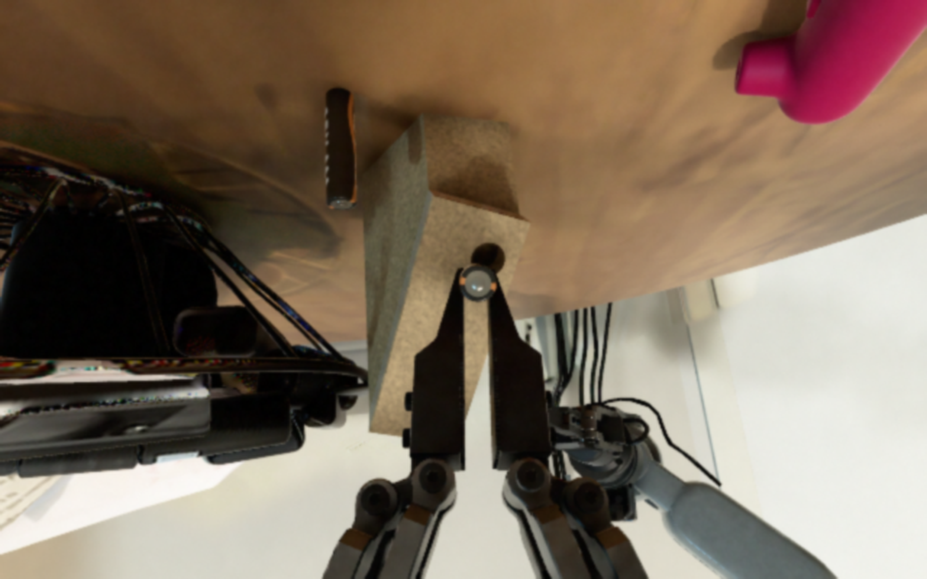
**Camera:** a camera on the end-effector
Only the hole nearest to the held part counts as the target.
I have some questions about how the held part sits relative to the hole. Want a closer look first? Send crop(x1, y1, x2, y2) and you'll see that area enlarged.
crop(400, 220, 560, 380)
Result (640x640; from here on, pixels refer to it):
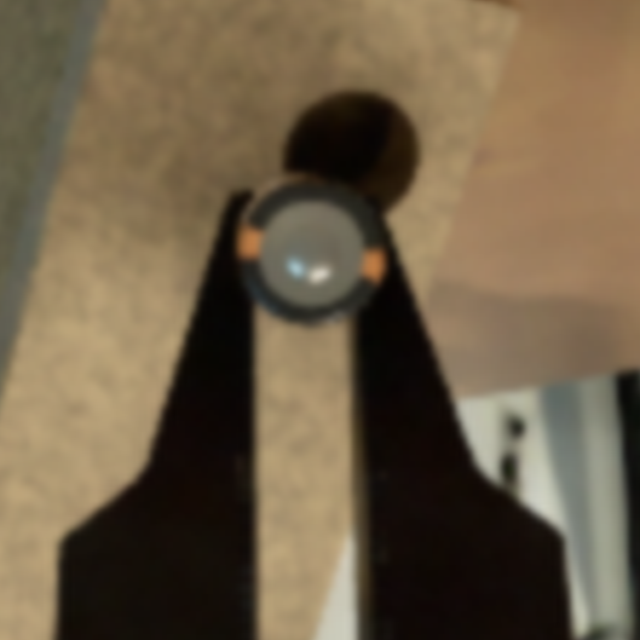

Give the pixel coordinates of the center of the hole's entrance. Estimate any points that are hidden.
[351, 158]

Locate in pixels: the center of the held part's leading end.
[292, 229]

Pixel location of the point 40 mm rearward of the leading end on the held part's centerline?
[310, 251]

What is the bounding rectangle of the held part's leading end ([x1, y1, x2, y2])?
[236, 173, 348, 285]

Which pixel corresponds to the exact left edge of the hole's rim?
[282, 161]

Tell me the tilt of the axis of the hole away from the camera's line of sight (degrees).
19.6°

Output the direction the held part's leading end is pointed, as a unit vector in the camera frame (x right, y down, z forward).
[-0.01, -0.06, 1.00]

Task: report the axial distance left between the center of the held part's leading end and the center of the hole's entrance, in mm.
2.9 mm

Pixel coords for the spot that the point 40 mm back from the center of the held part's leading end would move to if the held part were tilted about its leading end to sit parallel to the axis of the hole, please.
[394, 390]

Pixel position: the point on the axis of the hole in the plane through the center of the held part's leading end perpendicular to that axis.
[358, 166]

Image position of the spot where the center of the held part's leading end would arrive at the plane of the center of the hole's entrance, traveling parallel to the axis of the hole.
[286, 220]

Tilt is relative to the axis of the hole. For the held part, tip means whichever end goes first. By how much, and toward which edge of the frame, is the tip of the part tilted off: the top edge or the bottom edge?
15.1° toward the bottom edge

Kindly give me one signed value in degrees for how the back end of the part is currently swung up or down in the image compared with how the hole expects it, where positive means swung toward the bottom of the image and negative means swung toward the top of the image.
-15.1°

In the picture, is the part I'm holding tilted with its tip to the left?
No

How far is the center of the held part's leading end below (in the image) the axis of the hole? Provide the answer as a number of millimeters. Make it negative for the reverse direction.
5.8

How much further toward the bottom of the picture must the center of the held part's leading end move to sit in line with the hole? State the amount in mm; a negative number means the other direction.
-5.8
